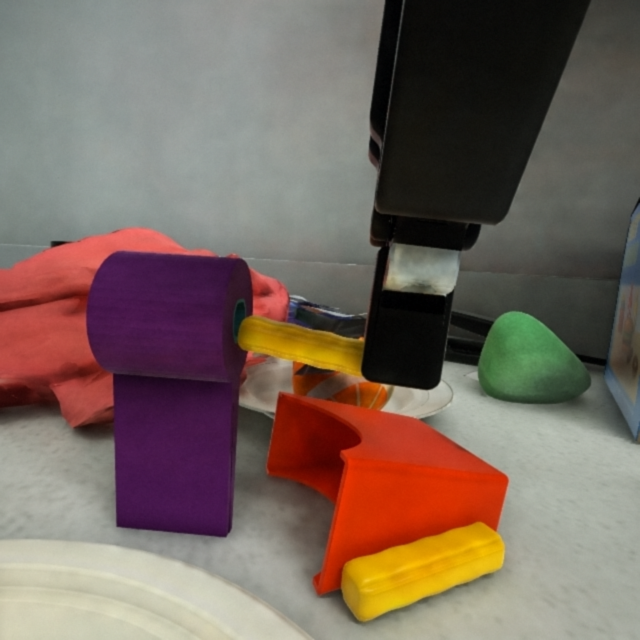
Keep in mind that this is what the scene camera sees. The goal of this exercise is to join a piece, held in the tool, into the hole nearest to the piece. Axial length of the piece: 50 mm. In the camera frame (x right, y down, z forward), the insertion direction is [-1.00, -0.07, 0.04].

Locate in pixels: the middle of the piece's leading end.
(242, 330)

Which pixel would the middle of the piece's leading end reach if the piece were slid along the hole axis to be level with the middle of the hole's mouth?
(237, 329)

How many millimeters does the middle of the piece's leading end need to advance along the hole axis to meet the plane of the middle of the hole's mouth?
1.5 mm

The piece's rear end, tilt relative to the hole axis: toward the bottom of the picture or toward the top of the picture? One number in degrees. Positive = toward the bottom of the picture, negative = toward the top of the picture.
9

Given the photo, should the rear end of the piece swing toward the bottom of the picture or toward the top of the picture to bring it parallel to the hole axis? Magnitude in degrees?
up, 9°

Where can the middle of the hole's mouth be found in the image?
(239, 320)

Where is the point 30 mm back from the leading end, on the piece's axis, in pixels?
(335, 352)

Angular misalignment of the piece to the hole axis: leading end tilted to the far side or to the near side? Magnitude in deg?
far side, 2°

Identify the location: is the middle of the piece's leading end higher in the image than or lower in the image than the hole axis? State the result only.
lower

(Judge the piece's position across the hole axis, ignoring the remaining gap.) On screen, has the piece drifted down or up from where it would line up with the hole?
Down

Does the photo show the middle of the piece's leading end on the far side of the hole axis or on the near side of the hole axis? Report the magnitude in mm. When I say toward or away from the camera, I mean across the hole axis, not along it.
near side, 1.8 mm

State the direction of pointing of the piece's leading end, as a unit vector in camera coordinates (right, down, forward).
[-0.97, -0.23, 0.08]
